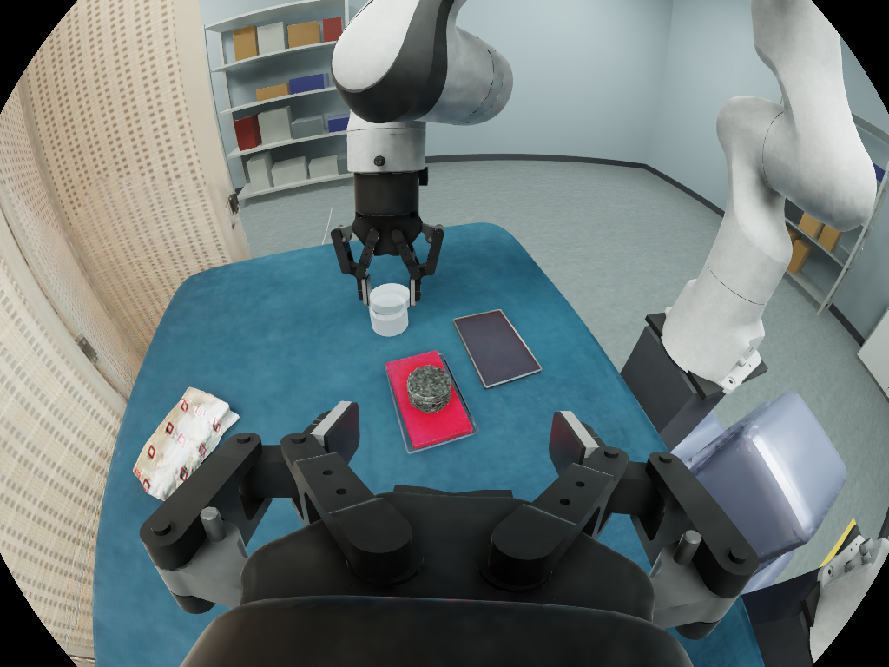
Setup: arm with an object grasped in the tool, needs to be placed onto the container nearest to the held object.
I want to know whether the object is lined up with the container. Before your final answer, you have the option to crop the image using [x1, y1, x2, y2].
[350, 260, 450, 360]
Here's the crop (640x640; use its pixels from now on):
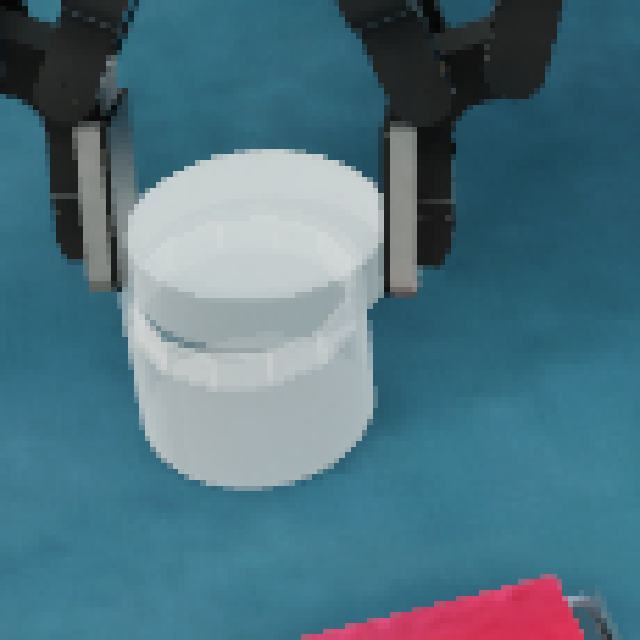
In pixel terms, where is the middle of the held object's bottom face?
[261, 268]
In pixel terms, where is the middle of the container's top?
[242, 285]
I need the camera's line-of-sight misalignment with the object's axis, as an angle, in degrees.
53.9
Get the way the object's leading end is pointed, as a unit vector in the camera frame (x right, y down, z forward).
[-0.03, 0.75, 0.66]
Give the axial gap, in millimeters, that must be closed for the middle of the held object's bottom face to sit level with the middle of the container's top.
5 mm
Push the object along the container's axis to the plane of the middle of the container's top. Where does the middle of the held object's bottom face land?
[263, 286]
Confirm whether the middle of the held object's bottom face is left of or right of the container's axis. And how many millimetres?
4 mm right
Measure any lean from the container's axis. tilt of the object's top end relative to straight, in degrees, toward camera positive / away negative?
-2.5°
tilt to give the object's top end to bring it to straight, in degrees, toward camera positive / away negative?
+2.5°
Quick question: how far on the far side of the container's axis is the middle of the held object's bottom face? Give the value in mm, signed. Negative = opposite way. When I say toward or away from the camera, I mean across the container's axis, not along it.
-1
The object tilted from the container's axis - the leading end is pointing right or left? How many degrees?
1.6° left
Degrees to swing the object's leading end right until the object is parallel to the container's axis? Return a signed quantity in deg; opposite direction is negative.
1.6
